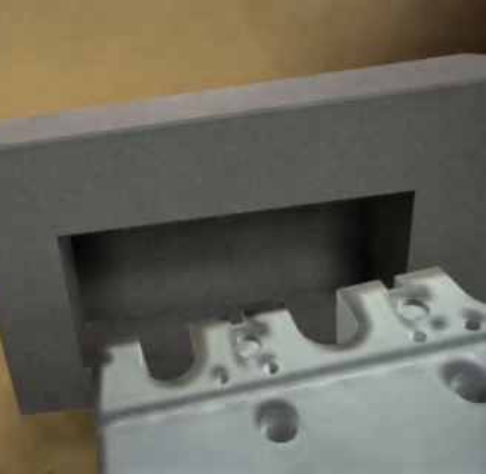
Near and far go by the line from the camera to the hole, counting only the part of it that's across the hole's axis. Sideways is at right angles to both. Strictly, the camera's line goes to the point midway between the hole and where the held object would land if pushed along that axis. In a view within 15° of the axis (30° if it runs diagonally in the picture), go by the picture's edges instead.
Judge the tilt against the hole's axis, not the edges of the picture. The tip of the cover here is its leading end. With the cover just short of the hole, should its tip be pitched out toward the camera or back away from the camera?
Back away from the camera
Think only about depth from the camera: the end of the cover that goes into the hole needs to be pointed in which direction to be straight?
Away from the camera
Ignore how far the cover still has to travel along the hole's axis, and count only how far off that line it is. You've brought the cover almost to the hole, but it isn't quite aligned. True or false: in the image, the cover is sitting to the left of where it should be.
False
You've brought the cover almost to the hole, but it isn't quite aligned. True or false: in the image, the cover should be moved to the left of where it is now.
True
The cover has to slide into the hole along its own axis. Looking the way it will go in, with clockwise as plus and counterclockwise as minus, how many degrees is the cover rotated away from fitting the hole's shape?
-7°
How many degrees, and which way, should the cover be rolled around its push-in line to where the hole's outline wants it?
7° clockwise.
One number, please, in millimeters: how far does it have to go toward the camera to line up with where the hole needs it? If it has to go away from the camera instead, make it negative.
+4 mm
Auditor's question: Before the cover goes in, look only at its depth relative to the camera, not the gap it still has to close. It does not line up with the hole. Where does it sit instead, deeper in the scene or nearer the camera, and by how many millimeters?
Deeper in the scene, 4 mm
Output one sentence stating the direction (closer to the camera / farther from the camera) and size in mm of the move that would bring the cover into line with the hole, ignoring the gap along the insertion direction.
Move it 4 mm closer to the camera.
